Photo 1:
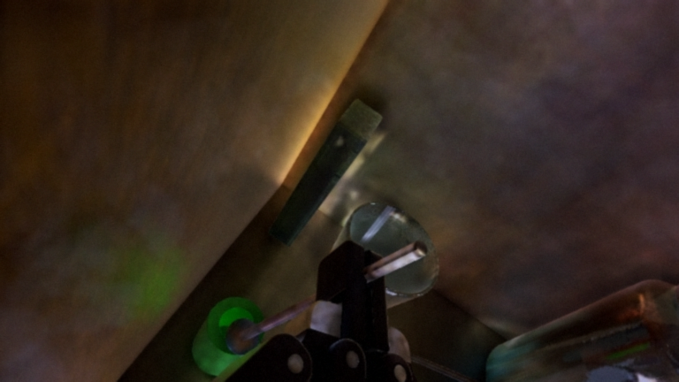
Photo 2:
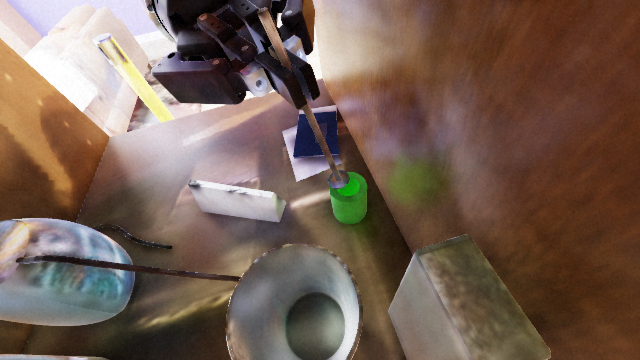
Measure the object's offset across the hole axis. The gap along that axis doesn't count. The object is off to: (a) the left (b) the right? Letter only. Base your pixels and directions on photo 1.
b

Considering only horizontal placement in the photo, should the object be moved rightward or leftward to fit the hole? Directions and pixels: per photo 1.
It should be moved leftward.

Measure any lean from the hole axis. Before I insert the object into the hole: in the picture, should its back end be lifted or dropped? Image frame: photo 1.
Lifted

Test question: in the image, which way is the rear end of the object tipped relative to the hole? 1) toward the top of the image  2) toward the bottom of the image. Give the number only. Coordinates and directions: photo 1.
2

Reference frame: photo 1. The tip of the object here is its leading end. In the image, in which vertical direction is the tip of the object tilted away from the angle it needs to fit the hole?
Up

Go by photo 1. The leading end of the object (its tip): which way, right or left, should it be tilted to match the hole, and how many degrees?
Right, 8°

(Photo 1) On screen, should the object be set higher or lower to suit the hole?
higher

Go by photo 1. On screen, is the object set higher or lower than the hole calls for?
lower

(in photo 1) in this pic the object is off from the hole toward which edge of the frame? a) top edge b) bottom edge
b
